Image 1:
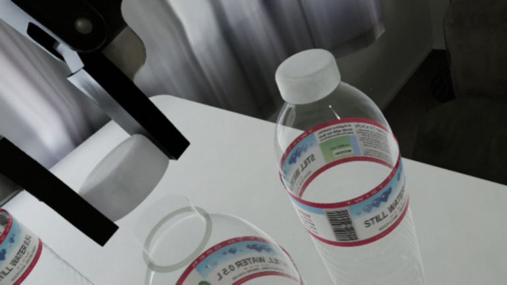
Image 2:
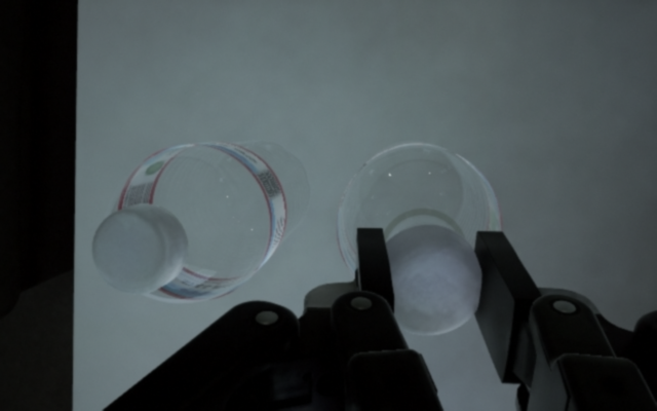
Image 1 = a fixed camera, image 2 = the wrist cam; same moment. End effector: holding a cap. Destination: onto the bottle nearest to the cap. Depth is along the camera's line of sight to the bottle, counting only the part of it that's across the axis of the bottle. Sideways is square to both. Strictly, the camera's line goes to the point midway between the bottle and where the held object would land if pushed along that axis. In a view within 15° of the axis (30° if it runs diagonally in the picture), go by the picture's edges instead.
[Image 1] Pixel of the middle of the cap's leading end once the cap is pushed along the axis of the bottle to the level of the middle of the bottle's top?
(163, 218)
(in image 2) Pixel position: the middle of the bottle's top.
(424, 259)
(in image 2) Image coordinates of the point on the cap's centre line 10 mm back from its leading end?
(430, 289)
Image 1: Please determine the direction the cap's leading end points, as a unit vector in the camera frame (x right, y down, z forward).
[0.61, 0.68, 0.41]
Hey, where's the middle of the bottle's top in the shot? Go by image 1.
(162, 219)
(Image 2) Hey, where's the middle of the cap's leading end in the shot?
(425, 270)
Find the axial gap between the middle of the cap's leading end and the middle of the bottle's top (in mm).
16.6 mm
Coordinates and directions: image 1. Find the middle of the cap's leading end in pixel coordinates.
(137, 187)
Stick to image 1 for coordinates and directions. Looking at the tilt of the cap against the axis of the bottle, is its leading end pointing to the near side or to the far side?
Near side
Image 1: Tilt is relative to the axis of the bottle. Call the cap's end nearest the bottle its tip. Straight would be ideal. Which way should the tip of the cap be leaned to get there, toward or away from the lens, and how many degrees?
Away from the lens, 15°
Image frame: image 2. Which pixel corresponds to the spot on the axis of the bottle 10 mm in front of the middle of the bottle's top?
(426, 266)
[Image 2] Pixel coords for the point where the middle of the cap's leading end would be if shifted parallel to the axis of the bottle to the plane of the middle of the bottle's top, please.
(422, 258)
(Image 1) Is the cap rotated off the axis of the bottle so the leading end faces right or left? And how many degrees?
Right, 8°
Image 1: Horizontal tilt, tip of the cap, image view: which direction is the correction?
Left
